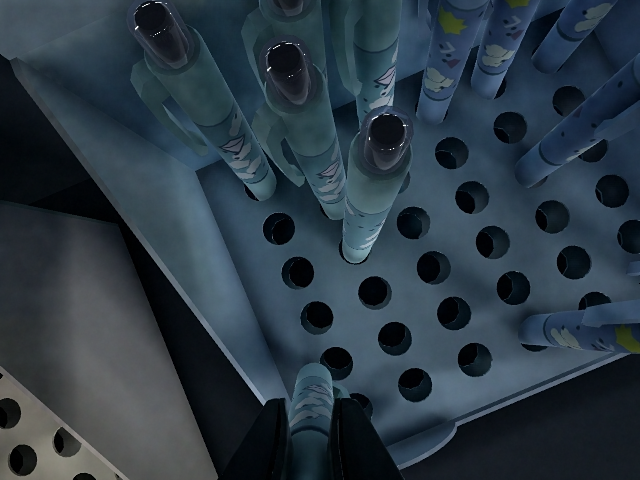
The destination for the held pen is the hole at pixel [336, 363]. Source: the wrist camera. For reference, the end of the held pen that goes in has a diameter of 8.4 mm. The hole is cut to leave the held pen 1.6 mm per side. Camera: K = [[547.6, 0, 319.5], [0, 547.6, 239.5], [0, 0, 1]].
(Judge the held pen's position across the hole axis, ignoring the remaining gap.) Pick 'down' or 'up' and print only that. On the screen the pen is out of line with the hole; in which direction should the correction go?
up
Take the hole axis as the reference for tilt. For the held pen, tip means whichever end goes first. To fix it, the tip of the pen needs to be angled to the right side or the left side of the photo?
It needs to be angled to the right side.
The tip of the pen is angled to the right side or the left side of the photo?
It is angled to the left side.
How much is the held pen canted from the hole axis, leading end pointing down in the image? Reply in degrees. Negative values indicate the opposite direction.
1.1
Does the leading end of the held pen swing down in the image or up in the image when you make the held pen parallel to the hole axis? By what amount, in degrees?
1.1 degrees up
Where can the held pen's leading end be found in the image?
(314, 373)
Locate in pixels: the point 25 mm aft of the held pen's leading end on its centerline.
(313, 388)
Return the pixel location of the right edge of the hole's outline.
(353, 364)
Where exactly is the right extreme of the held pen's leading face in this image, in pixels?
(326, 373)
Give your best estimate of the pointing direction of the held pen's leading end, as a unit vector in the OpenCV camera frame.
[0.00, 0.07, 1.00]
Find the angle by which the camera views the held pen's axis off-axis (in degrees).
9.6
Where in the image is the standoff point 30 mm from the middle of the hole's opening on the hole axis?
(330, 381)
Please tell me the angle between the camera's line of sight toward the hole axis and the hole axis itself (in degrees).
10.1
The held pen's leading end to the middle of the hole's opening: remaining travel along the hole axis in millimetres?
Unclear from nearly end-on: roughly 0 to 8 mm. A side view would help.
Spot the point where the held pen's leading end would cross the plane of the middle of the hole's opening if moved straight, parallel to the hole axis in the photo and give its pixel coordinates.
(315, 373)
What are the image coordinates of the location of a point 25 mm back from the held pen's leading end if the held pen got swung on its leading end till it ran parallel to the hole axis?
(307, 389)
